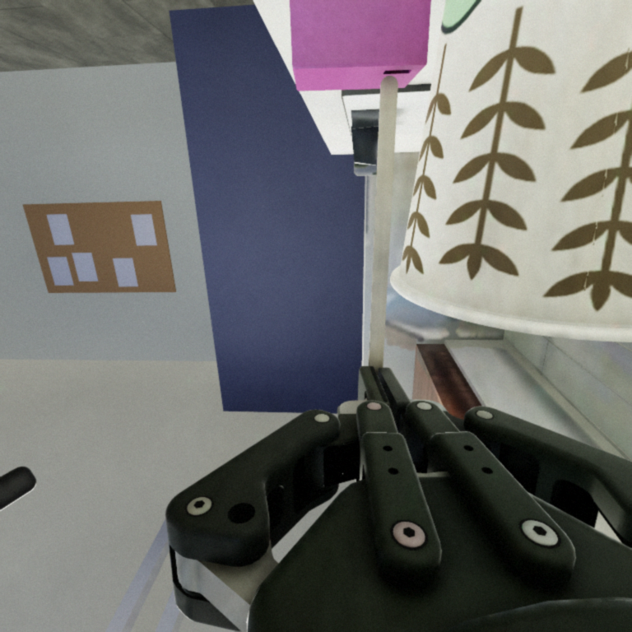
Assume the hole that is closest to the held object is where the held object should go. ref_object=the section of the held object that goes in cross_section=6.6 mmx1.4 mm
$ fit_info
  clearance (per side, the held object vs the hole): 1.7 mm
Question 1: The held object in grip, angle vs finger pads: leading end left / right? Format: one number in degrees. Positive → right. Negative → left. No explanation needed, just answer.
0
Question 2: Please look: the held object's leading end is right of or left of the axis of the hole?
left
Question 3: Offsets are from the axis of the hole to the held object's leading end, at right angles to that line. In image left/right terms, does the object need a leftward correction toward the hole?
No
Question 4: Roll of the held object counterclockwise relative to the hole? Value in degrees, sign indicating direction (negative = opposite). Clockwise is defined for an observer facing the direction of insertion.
-2
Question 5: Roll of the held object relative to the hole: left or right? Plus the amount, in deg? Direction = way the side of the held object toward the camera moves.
right, 2°
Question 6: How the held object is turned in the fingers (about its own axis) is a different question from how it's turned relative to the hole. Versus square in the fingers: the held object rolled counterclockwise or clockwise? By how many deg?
clockwise, 1°
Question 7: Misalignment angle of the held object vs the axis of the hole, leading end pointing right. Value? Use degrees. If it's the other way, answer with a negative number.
1
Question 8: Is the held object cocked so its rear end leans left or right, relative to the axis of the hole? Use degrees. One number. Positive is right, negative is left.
-1
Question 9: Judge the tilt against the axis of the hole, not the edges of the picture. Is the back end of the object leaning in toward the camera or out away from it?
toward
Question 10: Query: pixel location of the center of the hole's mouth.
x=397, y=72
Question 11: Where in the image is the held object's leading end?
x=389, y=76
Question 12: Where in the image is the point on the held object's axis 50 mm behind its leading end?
x=382, y=212
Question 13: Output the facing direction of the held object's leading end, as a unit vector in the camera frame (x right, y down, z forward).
[0.01, -0.97, -0.25]
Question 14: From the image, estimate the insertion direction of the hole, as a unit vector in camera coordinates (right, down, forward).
[-0.03, -0.94, -0.34]
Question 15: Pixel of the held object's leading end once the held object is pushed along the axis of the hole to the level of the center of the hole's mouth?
x=389, y=71
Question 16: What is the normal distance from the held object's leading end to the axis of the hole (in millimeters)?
3 mm
